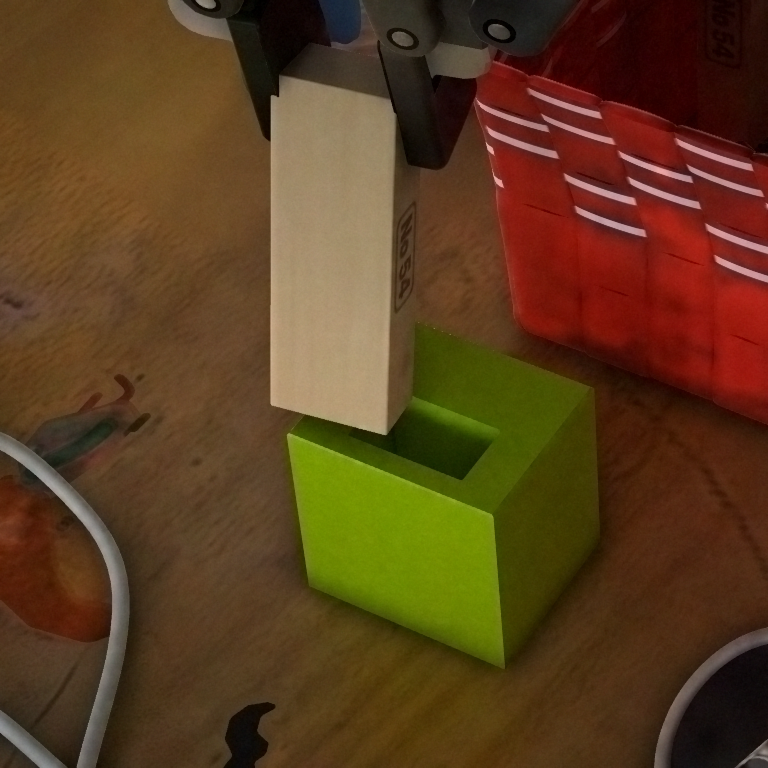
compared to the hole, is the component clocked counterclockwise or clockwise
counterclockwise
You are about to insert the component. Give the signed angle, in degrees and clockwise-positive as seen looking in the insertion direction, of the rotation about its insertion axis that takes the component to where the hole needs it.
+10°
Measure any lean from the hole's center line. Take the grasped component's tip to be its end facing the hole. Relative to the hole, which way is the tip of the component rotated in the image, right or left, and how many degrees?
Left, 7 degrees
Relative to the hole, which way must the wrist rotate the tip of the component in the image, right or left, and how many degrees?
Right, 7 degrees
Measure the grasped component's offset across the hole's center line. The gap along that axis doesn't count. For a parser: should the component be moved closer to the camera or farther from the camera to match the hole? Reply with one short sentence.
It should be moved closer to the camera.
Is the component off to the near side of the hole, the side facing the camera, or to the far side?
far
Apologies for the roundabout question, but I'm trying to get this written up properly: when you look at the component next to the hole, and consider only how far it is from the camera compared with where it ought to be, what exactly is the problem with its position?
It's too far from the camera
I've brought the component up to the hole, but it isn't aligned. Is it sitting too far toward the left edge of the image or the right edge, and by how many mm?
The left edge, 15 mm
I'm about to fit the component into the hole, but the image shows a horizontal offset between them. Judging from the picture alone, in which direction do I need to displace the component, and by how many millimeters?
Right, 15 mm.
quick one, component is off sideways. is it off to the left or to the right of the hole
to the left
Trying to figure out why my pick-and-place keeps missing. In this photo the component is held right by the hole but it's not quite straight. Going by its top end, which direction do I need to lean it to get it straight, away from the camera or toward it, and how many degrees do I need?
Toward the camera, 9°
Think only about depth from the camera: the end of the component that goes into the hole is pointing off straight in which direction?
Toward the camera
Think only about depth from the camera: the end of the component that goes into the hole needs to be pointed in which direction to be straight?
Away from the camera
